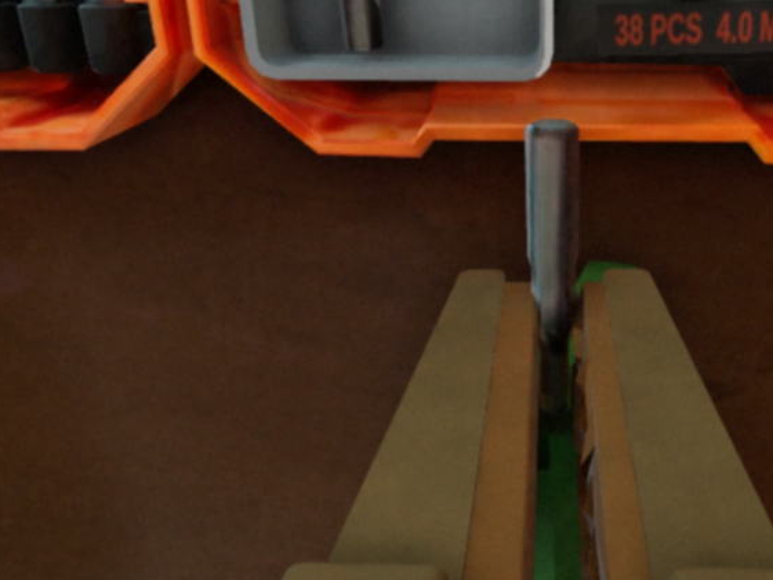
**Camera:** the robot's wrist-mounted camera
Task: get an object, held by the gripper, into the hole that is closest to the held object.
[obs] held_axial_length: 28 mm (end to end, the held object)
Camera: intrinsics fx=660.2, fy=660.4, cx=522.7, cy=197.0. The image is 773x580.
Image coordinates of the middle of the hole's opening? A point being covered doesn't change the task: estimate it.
[532, 449]
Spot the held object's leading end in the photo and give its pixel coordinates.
[554, 408]
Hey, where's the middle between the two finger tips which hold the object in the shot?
[554, 334]
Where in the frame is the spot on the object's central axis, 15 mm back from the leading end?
[553, 266]
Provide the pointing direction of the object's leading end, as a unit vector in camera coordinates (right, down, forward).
[0.02, 0.94, 0.33]
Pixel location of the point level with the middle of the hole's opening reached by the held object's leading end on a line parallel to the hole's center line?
[555, 428]
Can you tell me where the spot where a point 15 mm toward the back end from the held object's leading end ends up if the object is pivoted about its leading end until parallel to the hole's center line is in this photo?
[551, 267]
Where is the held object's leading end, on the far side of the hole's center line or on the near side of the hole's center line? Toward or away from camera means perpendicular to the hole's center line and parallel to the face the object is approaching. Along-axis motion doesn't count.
Far side
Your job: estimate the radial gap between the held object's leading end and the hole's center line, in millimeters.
3.6
